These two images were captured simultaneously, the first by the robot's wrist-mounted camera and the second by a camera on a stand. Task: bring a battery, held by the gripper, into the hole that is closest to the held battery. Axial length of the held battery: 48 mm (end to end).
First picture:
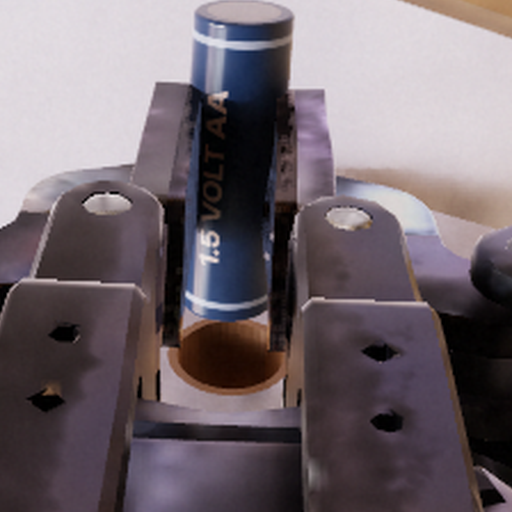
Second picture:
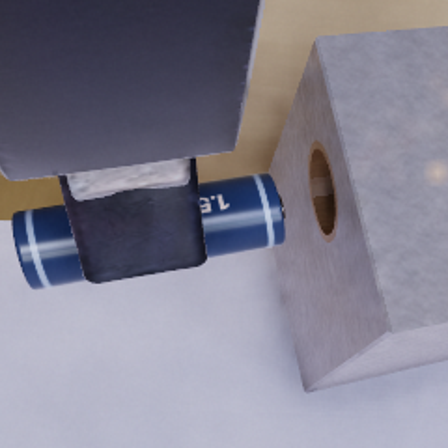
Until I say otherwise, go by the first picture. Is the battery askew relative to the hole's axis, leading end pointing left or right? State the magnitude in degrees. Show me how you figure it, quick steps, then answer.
Leading end at (225, 304)
30 mm back along its center line: (234, 127)
If it were straight, that would be at (228, 133)
The difference has a component of 5.7 px right
At about 6.91 px/mm, that's 5.7 / 6.91 = 0.8 mm
Its tail end leans asin(0.8 / 30) = 2° that way, so its leading end points left
So: 2° left
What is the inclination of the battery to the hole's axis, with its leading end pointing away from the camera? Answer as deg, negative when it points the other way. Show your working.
Leading end at (225, 304)
30 mm back along its center line: (234, 127)
If it were straight, that would be at (228, 133)
The difference has a component of 5.9 px away from the camera
At about 3.03 px/mm, that's 5.9 / 3.03 = 1.9 mm
Its tail end leans asin(1.9 / 30) = 4° that way, so its leading end points toward the camera
So: -4
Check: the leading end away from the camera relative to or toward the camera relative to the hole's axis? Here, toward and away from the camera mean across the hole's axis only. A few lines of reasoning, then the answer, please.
The first picture: leading end at (225, 304), hole at (230, 353)
The second picture: leading end at (282, 208), hole at (322, 192)
Let g be the gap along the axis, d the offset away from the first picture's camera, and s the offset to the right in the first picture
s ≈ -0.9 mm
In the first picture it looks 7.7 mm out along the axis: 0.79 g + 0.61 d = 7.7
In the second picture it looks 2.0 mm across the axis (down is positive): 0.76 d - 0.65 s = 2.0
Solving: g = 8.3 mm, d = 1.9 mm
So: Away
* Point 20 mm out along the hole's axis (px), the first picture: (231, 248)
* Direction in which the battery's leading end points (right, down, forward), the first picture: [-0.08, 0.93, 0.36]
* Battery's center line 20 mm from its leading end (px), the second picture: (179, 227)
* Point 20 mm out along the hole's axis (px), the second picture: (222, 207)
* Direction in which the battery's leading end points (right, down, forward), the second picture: [0.95, -0.18, 0.25]
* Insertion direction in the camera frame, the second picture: [0.94, -0.15, 0.32]
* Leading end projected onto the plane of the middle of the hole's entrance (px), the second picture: (322, 202)
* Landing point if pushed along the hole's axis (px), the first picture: (224, 346)
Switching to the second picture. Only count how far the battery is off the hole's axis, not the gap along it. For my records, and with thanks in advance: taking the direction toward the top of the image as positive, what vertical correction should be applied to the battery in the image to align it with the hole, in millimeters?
+2.0 mm
